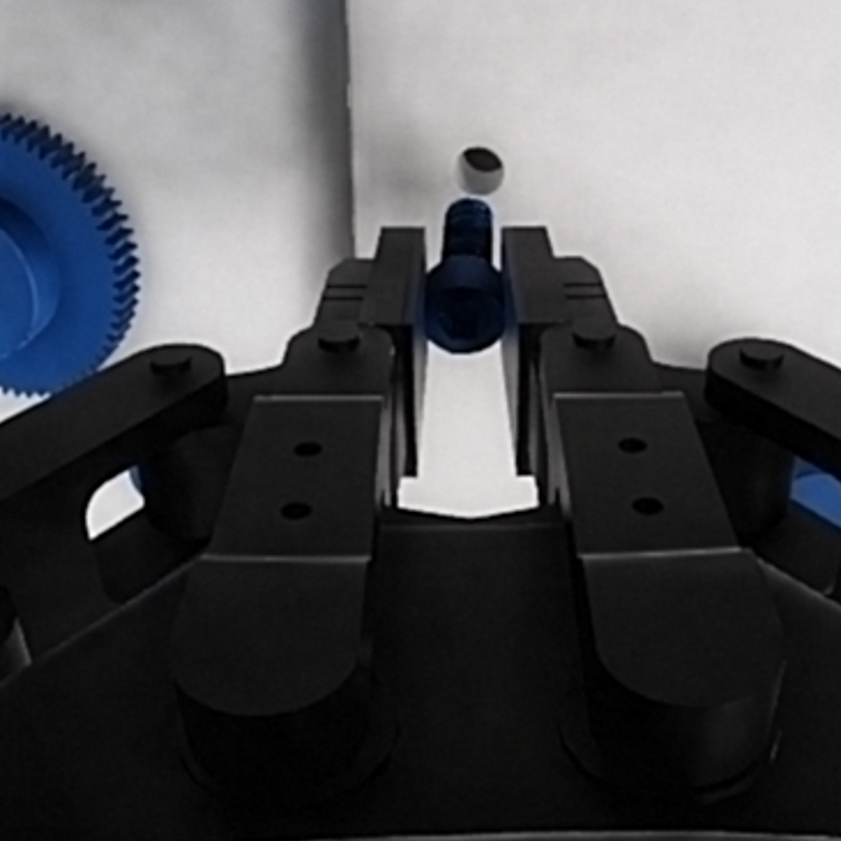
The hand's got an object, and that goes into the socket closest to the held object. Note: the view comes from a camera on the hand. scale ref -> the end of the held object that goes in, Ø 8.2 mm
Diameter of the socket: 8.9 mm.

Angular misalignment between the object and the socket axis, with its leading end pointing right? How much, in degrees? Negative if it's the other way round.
-9

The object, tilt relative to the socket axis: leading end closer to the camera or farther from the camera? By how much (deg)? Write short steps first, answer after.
Leading end at [469, 217]
20 mm back along its center line: [465, 288]
If it were straight, that would be at [452, 263]
The difference has a component of 20.3 px farther from the camera
At about 6.08 px/mm, that's 20.3 / 6.08 = 3.3 mm
Its rear end leans asin(3.3 / 20) = 9° that way, so its leading end points closer to the camera
Answer: 9 degrees closer

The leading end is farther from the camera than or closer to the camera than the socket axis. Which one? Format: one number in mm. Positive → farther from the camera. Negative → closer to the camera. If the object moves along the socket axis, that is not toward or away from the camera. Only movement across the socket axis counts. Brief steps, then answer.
Leading end at [469, 217], socket at [477, 171]
Gap along the axis ≈ 11.0 mm
Pushed straight in, it lands at [476, 196]
Its miss has a component of 23.2 px farther from the camera
Scale that way ≈ 5.38 px/mm
Offset = 23.2 / 5.38 = 4.3 mm
Answer: 4.3
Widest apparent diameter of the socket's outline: 52 px
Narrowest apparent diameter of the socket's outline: 48 px
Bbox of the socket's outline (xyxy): [452, 146, 503, 195]
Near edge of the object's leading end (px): [477, 197]
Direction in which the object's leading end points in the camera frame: [0.01, -0.50, 0.86]
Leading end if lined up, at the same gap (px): [469, 191]
